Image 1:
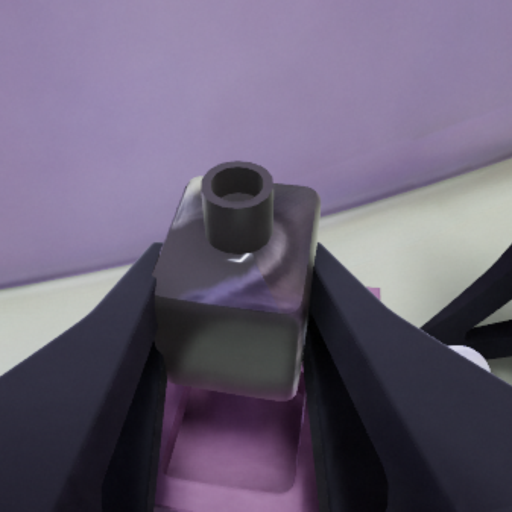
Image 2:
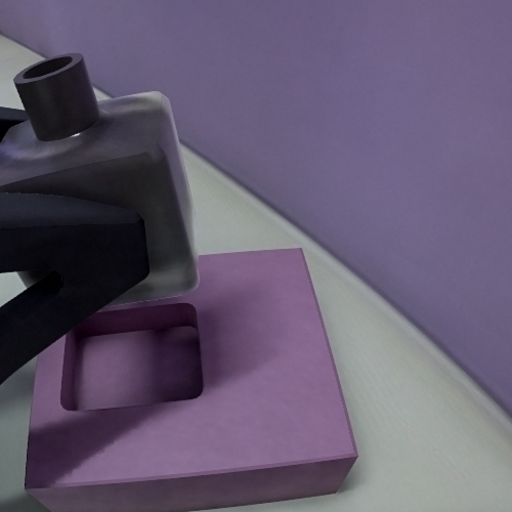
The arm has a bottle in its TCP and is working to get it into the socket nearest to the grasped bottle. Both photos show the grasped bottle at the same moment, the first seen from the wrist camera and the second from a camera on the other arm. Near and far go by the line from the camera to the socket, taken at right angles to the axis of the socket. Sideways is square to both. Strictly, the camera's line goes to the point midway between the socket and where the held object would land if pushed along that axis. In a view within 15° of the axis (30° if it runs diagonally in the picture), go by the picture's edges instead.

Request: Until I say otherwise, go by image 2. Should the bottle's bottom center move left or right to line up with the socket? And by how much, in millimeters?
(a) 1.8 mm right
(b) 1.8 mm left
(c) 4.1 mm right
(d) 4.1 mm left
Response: d
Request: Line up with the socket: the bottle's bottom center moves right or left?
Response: Left
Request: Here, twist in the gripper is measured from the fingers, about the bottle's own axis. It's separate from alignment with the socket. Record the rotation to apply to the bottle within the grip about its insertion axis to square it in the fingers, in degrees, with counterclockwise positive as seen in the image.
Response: +12°
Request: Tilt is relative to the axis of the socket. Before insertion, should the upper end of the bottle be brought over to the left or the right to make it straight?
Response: right
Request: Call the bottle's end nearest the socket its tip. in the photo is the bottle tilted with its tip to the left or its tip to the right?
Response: right
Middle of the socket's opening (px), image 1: (238, 422)
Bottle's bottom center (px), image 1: (242, 332)
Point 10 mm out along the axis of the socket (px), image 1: (239, 401)
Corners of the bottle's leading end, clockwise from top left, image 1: (198, 266), (312, 283), (294, 407), (160, 384)
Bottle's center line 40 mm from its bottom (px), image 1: (246, 193)
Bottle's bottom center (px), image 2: (121, 261)
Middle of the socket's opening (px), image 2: (129, 353)
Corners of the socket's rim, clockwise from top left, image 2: (68, 316), (196, 301), (204, 398), (58, 413)
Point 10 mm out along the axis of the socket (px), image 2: (122, 330)
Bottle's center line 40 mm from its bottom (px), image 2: (61, 85)
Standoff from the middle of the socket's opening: 31.9 mm
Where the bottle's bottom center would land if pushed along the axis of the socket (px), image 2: (145, 350)
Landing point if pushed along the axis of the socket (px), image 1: (239, 408)
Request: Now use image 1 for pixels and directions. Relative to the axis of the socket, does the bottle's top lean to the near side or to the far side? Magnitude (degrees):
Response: Near side, 4 degrees
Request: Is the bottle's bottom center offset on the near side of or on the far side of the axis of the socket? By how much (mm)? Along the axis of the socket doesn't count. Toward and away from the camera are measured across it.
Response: Far side, 4.1 mm
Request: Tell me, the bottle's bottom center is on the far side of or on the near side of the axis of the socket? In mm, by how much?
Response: Far side, 4.1 mm
